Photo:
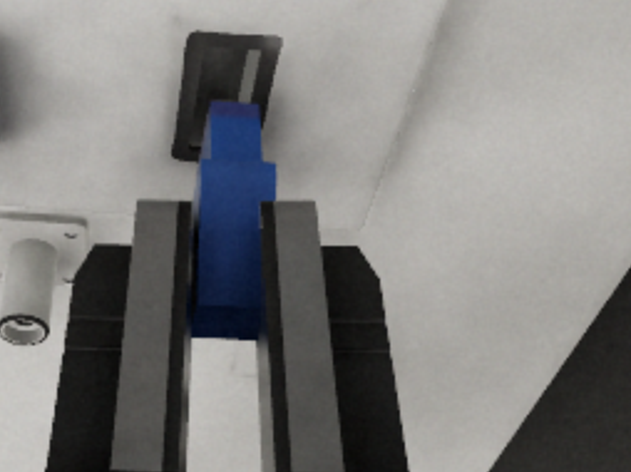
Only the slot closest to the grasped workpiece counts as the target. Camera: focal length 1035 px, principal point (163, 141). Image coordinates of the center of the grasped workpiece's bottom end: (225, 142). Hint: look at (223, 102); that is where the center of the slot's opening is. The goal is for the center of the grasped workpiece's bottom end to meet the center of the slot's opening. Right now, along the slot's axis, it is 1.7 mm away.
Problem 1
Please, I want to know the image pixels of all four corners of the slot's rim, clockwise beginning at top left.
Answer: (204, 45), (263, 50), (240, 154), (187, 150)
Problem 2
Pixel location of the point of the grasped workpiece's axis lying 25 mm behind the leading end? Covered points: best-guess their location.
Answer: (229, 311)
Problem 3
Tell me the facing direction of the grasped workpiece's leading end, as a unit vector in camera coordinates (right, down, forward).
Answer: [0.02, -0.83, 0.56]
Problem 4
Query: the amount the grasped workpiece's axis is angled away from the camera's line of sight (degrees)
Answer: 56°
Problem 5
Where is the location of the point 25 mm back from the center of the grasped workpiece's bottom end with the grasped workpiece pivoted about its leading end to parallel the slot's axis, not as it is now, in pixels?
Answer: (230, 293)
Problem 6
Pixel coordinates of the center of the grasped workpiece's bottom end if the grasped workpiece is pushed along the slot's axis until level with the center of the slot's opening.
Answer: (225, 133)
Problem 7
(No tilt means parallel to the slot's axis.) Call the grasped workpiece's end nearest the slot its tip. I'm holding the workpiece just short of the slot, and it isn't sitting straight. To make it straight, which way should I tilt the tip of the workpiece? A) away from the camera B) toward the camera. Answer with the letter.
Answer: A
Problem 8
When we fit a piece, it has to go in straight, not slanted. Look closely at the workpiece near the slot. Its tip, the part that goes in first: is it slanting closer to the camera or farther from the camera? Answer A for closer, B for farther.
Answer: A
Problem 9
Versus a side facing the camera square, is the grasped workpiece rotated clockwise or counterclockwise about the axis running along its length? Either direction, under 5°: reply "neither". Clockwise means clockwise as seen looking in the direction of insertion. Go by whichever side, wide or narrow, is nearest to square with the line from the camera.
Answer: clockwise
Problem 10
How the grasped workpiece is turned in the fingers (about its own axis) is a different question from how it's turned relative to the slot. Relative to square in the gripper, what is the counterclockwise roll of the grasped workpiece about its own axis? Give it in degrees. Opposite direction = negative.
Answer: -6
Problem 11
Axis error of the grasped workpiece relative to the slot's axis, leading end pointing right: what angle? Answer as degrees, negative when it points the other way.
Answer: 1
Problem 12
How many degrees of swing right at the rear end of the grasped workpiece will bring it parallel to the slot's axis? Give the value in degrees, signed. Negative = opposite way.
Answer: 1
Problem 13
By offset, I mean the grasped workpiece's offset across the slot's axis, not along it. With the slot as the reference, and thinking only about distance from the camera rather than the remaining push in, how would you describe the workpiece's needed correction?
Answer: Closer to the camera
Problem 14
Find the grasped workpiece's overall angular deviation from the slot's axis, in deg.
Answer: 10°
